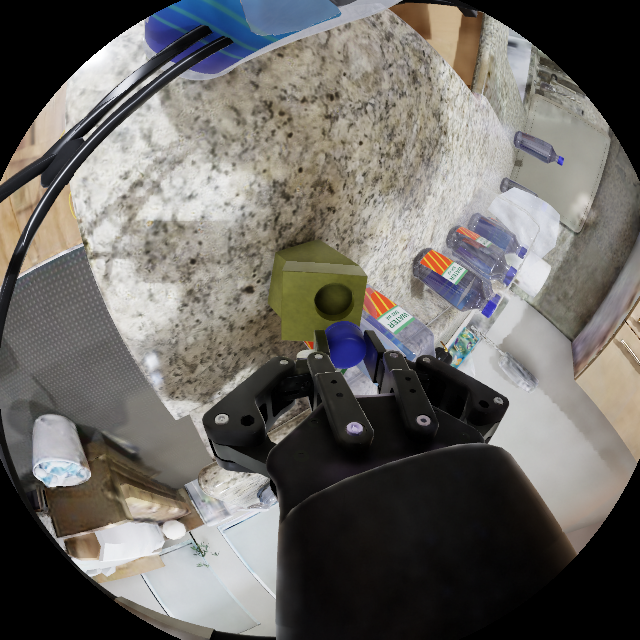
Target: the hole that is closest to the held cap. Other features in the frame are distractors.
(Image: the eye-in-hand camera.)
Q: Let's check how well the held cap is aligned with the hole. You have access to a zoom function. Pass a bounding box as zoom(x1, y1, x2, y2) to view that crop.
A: zoom(260, 290, 390, 420)
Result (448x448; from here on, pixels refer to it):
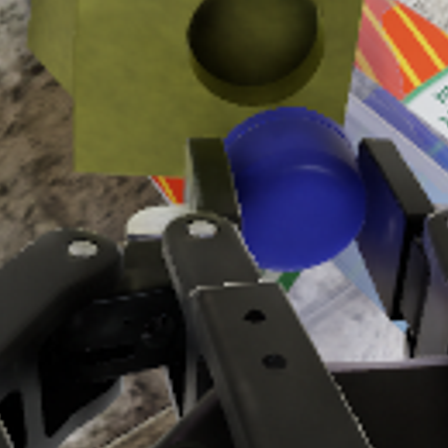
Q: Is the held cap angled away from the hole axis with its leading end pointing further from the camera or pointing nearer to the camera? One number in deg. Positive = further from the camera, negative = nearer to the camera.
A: -5
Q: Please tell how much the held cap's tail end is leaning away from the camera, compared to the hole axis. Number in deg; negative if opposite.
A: 5
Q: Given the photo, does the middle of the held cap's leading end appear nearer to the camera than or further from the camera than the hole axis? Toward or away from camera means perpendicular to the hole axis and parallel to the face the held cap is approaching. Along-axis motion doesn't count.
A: further
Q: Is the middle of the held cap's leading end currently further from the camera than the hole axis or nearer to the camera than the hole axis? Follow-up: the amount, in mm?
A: 18.3 mm further
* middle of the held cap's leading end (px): (283, 168)
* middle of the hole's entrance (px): (256, 43)
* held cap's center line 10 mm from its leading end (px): (290, 196)
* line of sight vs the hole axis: 23°
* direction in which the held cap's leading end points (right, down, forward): [-0.06, -0.52, 0.85]
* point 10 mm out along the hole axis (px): (260, 60)
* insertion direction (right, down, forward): [-0.03, -0.45, 0.89]
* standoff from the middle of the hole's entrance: 26.1 mm
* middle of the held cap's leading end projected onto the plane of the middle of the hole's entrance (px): (271, 111)
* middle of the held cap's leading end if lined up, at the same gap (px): (267, 93)
